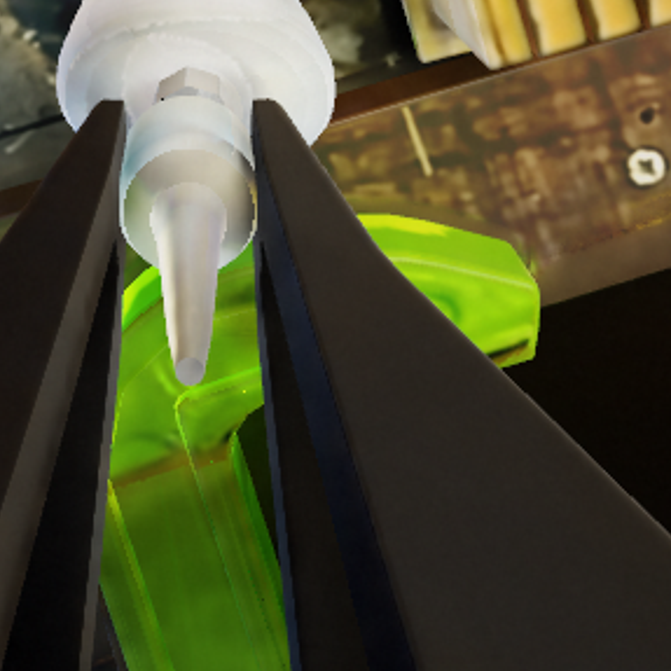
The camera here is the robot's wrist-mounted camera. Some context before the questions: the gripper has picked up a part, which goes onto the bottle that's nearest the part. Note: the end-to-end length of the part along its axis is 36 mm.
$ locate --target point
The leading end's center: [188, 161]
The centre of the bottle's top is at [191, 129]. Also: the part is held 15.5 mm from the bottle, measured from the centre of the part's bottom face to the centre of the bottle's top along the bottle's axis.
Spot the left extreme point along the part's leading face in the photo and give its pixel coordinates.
[121, 160]
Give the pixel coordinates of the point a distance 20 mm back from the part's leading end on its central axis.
[189, 259]
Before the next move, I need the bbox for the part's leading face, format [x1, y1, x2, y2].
[121, 95, 254, 225]
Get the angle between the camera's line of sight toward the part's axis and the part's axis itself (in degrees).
27
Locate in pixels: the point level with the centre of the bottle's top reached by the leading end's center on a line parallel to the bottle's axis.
[188, 110]
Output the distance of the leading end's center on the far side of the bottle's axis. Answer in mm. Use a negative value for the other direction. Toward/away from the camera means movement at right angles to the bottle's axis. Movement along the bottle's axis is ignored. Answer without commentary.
-3
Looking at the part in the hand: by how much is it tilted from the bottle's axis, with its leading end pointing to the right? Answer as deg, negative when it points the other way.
0
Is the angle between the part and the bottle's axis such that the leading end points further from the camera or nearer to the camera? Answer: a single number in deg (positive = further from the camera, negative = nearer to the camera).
-2
